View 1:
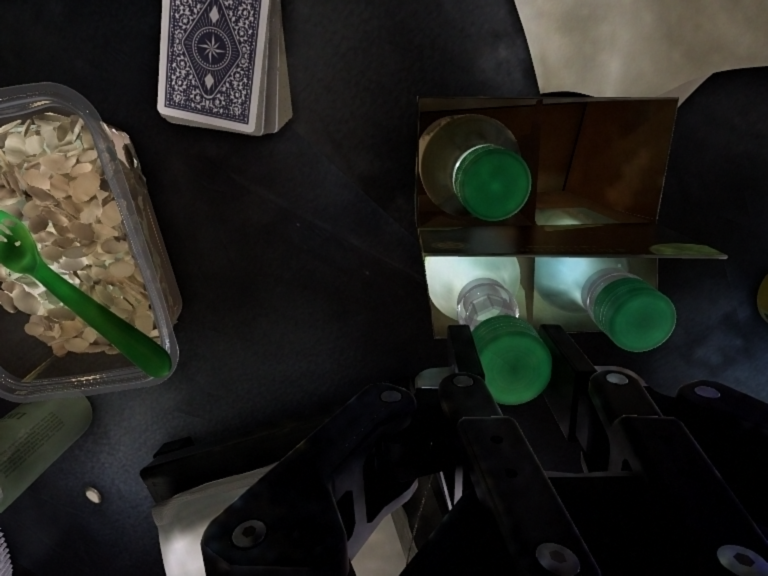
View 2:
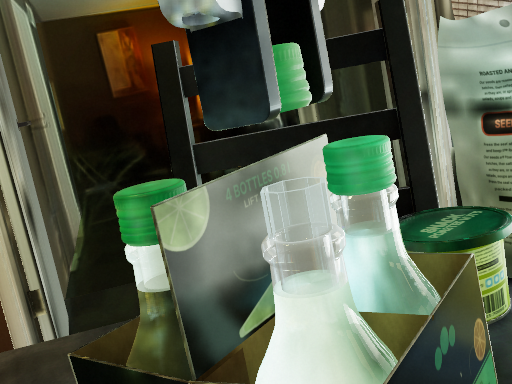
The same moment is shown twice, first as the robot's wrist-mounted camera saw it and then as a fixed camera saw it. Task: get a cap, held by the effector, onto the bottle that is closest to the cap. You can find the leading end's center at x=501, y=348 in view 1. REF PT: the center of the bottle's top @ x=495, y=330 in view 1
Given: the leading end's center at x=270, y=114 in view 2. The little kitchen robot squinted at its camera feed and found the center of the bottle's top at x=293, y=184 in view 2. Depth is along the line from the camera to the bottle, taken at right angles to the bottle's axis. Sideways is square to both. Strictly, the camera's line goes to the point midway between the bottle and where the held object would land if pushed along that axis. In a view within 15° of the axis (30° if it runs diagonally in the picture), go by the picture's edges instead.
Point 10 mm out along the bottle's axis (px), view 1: x=499, y=341
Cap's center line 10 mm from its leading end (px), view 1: x=507, y=359
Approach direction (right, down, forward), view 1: [0.04, -0.32, 0.95]
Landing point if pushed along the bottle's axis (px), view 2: x=283, y=186
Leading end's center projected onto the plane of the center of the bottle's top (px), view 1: x=491, y=324
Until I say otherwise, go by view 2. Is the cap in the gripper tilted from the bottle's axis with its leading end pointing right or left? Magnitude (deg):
3.2° right
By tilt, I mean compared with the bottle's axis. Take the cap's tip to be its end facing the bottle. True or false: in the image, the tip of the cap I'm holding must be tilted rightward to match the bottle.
False
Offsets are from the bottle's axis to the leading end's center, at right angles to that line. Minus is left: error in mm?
-3 mm
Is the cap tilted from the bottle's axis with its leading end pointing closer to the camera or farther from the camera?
Closer
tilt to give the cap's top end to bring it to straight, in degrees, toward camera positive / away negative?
+2.8°
